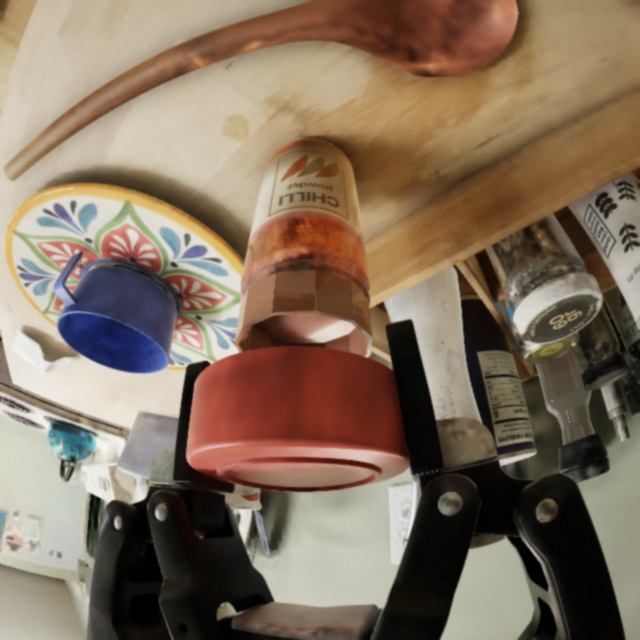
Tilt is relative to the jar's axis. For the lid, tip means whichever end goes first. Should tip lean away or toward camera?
toward
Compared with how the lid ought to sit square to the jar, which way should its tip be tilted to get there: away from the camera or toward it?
Toward it
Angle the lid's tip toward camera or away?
toward
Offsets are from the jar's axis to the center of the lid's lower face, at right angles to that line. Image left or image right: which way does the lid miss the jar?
Image left
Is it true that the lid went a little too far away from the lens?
No
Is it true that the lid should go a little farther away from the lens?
Yes
